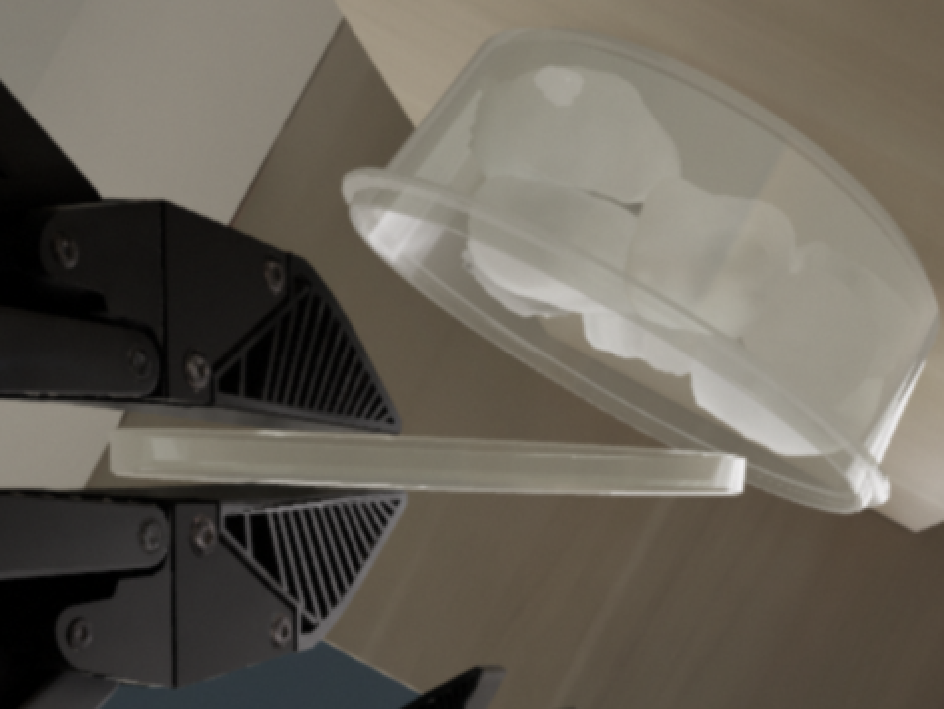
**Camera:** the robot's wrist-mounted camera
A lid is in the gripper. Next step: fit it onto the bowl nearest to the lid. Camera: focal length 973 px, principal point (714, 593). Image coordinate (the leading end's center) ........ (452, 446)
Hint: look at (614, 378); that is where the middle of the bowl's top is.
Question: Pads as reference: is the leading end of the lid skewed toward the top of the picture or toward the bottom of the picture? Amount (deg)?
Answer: Up, 90°
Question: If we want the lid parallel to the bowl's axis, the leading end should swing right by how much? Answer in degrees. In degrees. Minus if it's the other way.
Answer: 27
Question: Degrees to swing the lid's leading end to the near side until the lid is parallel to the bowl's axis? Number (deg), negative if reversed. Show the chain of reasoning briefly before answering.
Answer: If it were straight, the lid would be seen about 89° from end-on
It's seen about 89° from end-on
Its tail end leans 89 - 89 = 0°
Answer: 0
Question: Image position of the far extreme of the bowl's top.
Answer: (587, 401)
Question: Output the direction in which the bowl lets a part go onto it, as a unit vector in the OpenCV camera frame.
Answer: [0.48, -0.88, 0.01]
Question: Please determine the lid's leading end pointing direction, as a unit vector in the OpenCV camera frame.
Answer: [0.04, -0.99, -0.12]
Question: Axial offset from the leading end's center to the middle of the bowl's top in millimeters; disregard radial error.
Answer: 35.9 mm
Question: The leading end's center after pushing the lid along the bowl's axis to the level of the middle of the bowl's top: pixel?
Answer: (516, 327)
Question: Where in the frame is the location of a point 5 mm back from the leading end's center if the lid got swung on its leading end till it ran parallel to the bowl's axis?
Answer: (443, 462)
